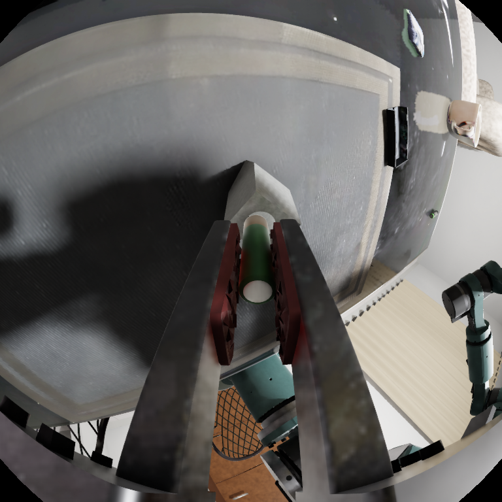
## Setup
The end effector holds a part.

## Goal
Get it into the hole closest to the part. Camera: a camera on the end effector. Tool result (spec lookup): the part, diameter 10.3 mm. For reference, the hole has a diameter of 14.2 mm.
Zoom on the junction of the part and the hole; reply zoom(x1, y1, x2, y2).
zoom(160, 160, 310, 310)
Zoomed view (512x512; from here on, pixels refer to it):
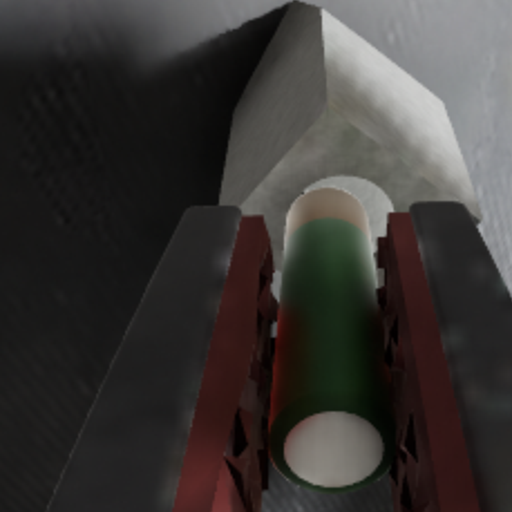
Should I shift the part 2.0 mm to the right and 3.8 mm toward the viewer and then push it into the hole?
Not yet. That move goes the wrong way. Tilt the part's rear end 11 degrees away from the viewer, pivoting on its leading end. Shift the part 2.0 mm to the right and 3.8 mm away from the viewer. Then push it straight in.
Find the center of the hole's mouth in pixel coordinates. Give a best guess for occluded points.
x=342, y=220
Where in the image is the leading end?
x=327, y=220
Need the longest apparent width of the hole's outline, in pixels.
105 px
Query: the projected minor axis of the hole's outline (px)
86 px
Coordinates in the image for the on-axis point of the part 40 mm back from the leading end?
x=332, y=416
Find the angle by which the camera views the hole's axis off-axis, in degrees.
34 degrees
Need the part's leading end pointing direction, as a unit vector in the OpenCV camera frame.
[0.01, -0.50, 0.86]
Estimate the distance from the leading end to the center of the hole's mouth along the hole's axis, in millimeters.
5.2 mm
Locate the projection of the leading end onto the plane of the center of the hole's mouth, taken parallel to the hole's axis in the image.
x=326, y=198
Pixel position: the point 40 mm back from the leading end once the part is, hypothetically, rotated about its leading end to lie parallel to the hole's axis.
x=338, y=478
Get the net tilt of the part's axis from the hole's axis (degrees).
11 degrees
